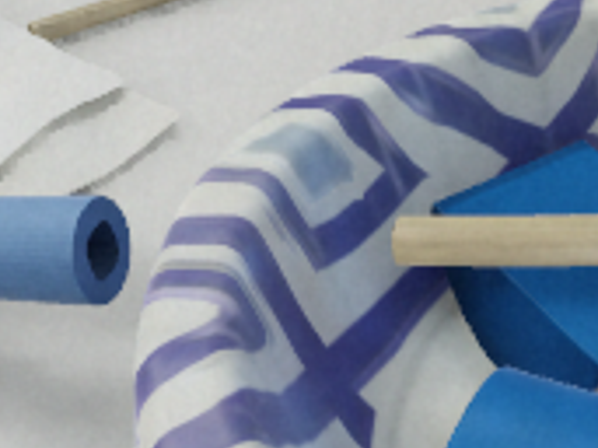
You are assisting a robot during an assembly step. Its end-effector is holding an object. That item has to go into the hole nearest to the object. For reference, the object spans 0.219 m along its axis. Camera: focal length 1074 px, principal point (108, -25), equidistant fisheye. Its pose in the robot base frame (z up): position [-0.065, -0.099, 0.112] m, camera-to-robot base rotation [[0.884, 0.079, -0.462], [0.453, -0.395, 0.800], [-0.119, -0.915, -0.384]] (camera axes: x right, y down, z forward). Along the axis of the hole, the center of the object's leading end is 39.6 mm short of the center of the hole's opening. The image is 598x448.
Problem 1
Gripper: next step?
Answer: Swing the object's tail end 2 degrees up in the image and 3 degrees towards the camera, pivoting on its leading end. Shift the object 0.0012 m down in the image and 0.0022 m towards the camera. Then slide it straight in.
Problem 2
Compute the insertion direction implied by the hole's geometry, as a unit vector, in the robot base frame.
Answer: [-0.98, -0.02, -0.20]
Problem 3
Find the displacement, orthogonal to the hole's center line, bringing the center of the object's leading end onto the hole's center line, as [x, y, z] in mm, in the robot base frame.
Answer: [0.0, -2.5, 0.4]
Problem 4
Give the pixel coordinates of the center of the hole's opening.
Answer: (102, 250)
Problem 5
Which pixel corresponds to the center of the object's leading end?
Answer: (396, 240)
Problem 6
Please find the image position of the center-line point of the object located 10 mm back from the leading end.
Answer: (478, 241)
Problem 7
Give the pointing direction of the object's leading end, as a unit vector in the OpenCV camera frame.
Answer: [-0.87, 0.06, 0.48]
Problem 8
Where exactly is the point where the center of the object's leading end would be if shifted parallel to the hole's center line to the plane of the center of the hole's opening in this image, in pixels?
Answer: (111, 242)
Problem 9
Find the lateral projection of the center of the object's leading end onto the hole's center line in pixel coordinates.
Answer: (391, 250)
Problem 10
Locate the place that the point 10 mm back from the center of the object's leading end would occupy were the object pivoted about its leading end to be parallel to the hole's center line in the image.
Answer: (478, 237)
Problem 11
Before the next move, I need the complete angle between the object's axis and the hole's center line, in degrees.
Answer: 4
